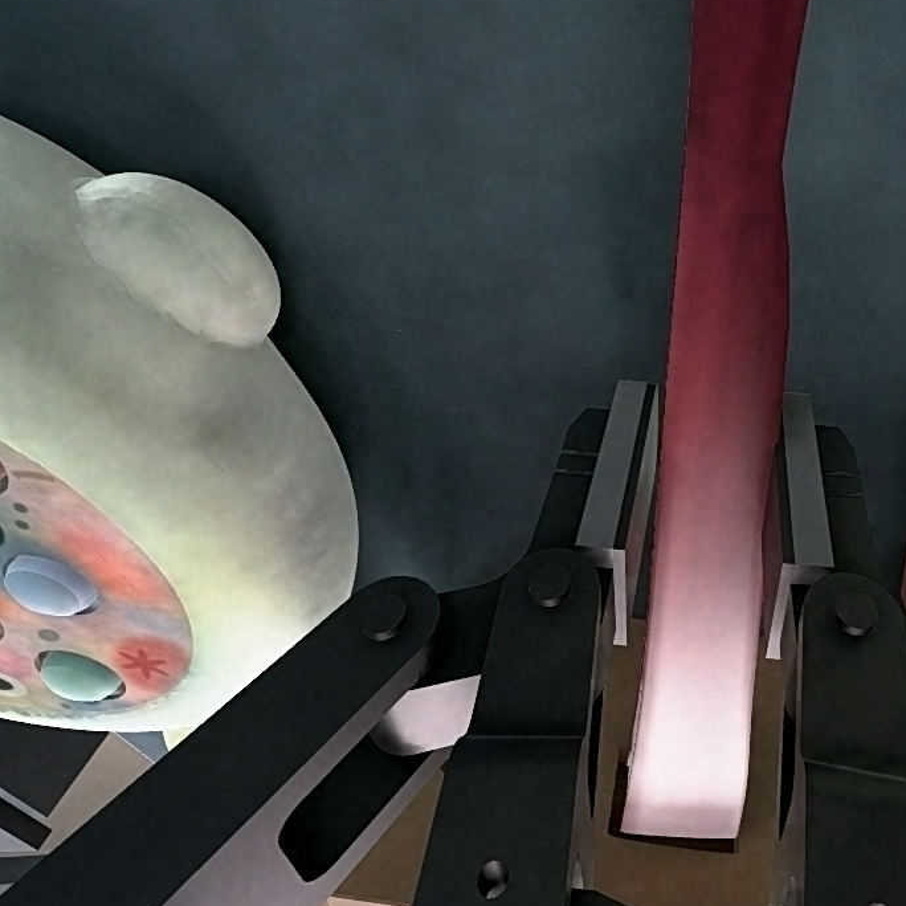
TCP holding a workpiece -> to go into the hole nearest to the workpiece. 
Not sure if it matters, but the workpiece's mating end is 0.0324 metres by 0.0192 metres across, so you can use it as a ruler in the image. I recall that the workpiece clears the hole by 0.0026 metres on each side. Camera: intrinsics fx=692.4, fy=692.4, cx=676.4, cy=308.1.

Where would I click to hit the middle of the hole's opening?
(675,797)

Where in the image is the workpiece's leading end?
(679,798)

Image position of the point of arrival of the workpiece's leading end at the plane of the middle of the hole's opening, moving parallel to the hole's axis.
(677,805)

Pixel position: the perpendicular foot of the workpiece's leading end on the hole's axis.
(677,790)

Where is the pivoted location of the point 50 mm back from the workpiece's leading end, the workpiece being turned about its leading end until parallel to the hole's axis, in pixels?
(698,707)

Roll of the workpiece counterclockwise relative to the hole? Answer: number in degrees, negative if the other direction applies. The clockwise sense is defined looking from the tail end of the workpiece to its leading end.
+3

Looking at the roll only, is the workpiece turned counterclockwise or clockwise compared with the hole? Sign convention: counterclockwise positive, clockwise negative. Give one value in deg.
+3

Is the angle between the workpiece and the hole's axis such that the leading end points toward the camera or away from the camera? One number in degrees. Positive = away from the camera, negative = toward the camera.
+1

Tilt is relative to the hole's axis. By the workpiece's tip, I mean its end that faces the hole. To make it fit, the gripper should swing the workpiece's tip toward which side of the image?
Left

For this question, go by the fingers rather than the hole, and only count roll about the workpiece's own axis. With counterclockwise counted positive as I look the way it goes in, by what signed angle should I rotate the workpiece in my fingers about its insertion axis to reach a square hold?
-3°

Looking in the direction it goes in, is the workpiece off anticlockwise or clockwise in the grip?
anticlockwise

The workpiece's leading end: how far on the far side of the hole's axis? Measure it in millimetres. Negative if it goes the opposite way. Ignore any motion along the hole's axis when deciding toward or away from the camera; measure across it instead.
-1.7
